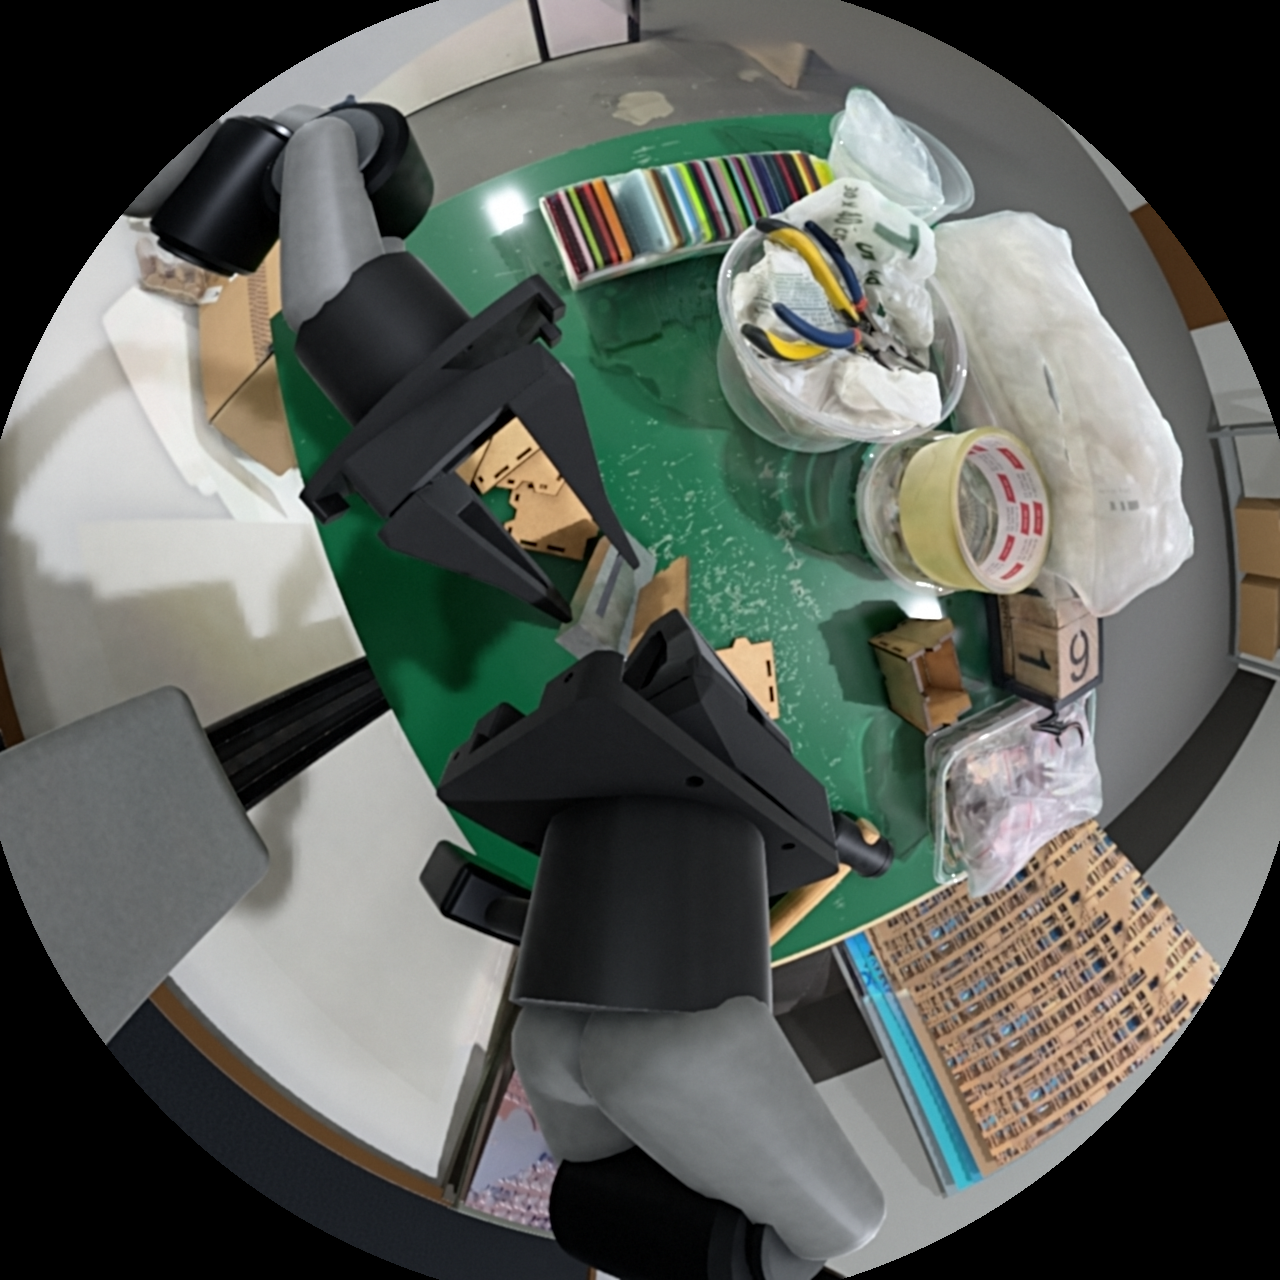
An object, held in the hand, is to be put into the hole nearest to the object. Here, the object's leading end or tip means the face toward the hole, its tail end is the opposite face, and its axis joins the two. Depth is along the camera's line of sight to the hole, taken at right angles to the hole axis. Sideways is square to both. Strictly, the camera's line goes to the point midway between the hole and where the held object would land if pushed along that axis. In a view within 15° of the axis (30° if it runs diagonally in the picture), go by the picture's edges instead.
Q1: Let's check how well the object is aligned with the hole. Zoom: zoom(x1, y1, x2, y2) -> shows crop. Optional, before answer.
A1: zoom(440, 450, 790, 800)
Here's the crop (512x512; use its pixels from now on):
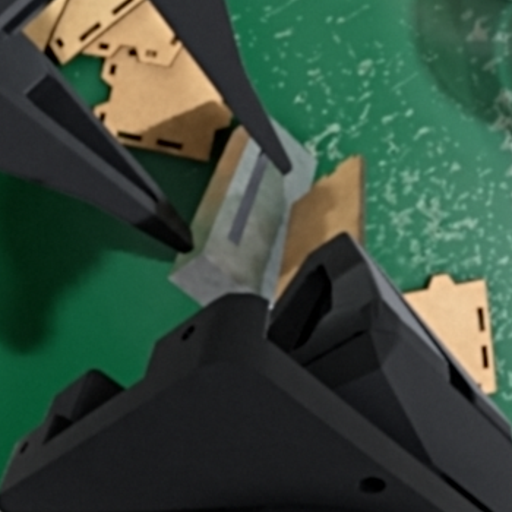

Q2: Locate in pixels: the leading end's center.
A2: (286, 253)

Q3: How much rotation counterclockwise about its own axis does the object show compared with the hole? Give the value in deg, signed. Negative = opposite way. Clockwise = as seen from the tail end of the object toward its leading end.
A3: 0

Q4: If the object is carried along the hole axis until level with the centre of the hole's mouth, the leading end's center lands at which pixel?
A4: (272, 262)

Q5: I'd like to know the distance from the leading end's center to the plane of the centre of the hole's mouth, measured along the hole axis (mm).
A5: 6.5 mm

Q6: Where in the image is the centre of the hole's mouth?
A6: (253, 186)

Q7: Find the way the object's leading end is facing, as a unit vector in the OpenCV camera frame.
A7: [-0.73, 0.48, 0.49]

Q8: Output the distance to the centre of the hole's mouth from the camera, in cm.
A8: 23.2 cm

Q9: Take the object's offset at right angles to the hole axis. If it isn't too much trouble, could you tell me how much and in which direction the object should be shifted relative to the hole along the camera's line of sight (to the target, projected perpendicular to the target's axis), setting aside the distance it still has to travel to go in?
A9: 17.2 mm away from the camera

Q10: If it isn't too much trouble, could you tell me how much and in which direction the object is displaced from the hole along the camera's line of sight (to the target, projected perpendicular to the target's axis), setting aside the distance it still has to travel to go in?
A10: 17.2 mm toward the camera

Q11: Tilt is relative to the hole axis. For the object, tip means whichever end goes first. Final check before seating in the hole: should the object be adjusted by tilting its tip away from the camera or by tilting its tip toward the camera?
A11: It should be adjusted by tilting its tip 5° away from the camera.

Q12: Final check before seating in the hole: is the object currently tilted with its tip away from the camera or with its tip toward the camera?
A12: It is tilted with its tip 5° toward the camera.

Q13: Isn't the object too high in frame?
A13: No

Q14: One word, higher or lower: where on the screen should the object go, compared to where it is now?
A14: higher

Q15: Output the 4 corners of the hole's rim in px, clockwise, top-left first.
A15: (265, 136), (274, 144), (238, 247), (227, 238)

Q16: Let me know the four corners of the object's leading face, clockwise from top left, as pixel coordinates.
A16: (291, 204), (296, 209), (280, 312), (273, 306)

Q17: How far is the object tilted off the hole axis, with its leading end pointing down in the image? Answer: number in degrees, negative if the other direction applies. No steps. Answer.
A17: 0
